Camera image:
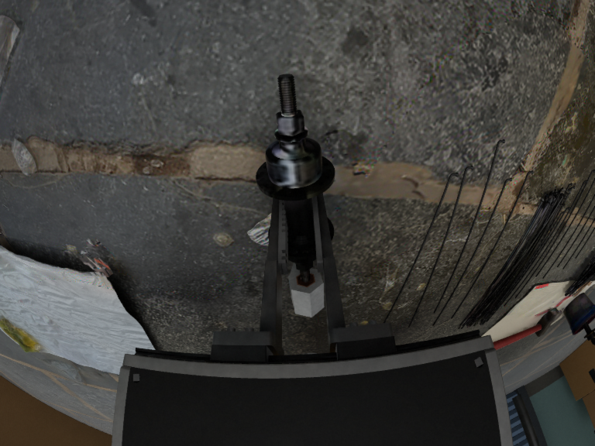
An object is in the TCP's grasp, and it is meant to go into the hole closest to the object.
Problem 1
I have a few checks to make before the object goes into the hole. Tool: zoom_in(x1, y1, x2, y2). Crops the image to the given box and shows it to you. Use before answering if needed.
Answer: zoom_in(250, 220, 360, 330)
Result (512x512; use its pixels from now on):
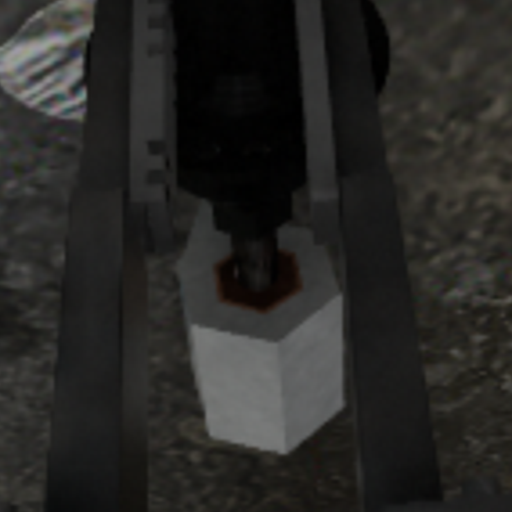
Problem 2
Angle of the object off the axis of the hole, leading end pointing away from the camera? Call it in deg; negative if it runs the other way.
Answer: +6
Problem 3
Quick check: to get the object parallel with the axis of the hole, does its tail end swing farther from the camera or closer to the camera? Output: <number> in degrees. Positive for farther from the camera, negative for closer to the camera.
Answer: +6
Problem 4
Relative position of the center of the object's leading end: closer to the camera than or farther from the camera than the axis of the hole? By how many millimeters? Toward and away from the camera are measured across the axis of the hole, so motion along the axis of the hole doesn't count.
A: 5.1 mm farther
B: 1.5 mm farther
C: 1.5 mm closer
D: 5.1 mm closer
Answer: D
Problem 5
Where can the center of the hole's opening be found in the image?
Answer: (257, 277)
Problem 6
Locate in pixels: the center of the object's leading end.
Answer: (257, 275)
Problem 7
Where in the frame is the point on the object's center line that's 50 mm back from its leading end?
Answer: (238, 77)
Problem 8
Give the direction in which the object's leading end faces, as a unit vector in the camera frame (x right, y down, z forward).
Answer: [0.08, 0.71, 0.70]
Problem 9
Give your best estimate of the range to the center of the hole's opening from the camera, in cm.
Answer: 23.5 cm
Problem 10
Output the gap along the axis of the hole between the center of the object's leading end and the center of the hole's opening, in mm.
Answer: 6.7 mm
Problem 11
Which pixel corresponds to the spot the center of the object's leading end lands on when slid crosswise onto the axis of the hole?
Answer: (255, 252)
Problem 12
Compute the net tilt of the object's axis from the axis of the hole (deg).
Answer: 6°
